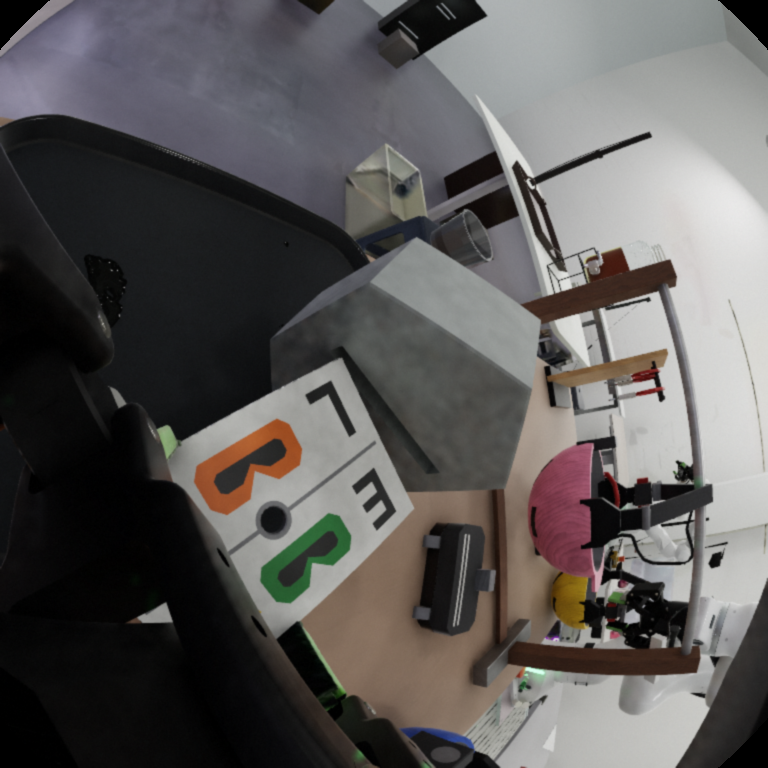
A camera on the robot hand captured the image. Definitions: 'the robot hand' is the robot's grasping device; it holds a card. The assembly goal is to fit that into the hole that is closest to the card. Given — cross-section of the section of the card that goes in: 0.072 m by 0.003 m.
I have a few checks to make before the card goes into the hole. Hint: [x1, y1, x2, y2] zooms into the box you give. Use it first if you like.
[140, 260, 570, 690]
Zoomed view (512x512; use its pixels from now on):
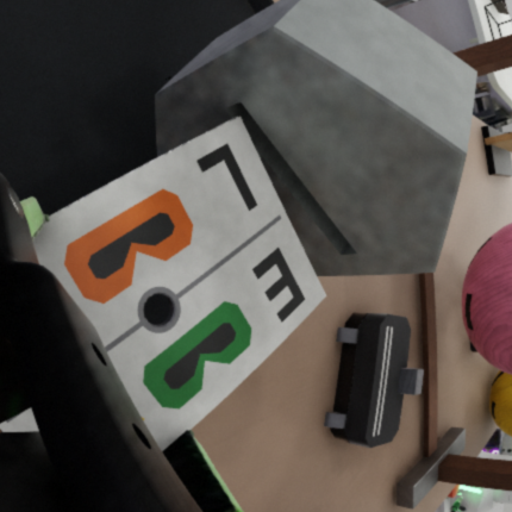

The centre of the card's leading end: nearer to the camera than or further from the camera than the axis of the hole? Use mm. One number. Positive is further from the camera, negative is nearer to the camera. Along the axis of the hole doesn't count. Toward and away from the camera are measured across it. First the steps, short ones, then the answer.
Leading end at (283, 212), hole at (297, 188)
Gap along the axis ≈ 11.9 mm
Pushed straight in, it lands at (297, 187)
Its miss has a component of 0.7 px nearer to the camera
Scale that way ≈ 1.64 px/mm
Offset = 0.7 / 1.64 = 0.4 mm
=> -0.4

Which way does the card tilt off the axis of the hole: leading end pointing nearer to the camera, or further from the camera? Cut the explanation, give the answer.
Further

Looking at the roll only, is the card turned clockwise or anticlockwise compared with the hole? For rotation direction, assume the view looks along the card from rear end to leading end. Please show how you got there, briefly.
Across its leading end, its midline runs from (238, 117) to (323, 294)
Matched to the hole, that would run from (240, 116) to (321, 294)
So it's rolled about 2° anticlockwise
=> Anticlockwise

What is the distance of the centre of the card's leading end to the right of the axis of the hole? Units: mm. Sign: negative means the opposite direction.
-0.2

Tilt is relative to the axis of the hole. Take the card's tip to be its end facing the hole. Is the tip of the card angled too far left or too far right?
Too far right

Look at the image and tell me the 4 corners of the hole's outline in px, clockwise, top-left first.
(224, 108), (240, 101), (357, 253), (340, 254)

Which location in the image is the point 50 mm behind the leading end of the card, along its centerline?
(170, 299)

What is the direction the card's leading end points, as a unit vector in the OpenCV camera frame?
[0.61, -0.40, 0.68]
